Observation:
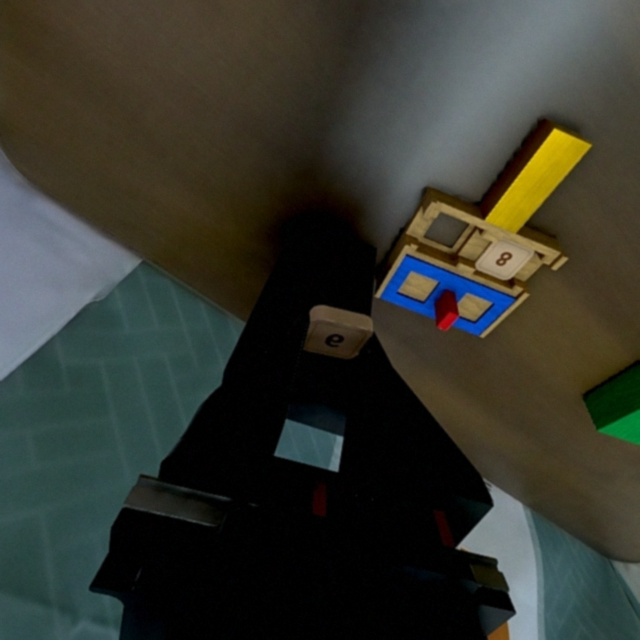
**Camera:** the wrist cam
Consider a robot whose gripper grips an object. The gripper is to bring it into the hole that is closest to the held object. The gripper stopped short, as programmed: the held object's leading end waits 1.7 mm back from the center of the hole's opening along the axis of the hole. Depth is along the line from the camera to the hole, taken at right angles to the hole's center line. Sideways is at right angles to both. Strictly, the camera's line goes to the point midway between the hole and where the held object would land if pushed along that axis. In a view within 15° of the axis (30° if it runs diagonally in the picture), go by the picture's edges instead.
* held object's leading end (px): (325, 348)
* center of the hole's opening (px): (326, 355)
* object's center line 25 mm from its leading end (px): (343, 320)
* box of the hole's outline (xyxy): [296, 339, 355, 371]
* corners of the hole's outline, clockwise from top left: (300, 339), (355, 358), (353, 371), (296, 352)
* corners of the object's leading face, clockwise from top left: (302, 336), (349, 347), (349, 360), (300, 350)
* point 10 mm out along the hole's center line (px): (333, 342)
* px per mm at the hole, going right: 2.1
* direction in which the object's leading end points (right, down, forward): [-0.28, 0.54, 0.79]
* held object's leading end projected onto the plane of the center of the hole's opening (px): (324, 350)
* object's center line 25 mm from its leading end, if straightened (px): (343, 314)

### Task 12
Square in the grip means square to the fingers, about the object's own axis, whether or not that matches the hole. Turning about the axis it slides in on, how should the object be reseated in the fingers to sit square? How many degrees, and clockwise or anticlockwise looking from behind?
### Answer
5.9 degrees clockwise

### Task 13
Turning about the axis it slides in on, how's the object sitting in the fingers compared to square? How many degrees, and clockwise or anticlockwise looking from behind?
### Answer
5.9 degrees anticlockwise

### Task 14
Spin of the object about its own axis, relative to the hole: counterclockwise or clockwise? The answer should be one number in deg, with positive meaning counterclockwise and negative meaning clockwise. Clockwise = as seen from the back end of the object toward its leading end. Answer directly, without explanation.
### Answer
8.4

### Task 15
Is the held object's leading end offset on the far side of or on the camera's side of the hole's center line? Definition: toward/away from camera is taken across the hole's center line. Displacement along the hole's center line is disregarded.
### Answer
far side

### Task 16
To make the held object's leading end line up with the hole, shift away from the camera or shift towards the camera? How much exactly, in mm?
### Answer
towards, 2.0 mm

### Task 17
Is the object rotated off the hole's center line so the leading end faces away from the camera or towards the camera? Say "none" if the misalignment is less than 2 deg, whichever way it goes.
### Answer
away

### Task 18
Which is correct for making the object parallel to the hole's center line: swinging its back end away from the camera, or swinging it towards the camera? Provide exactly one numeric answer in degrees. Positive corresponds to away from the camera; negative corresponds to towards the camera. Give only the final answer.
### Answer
7.7

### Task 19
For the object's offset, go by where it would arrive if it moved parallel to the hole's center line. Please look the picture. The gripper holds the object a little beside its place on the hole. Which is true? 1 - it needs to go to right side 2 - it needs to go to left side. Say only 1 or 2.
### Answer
1

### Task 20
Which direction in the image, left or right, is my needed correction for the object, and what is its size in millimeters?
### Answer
Right, 1.9 mm
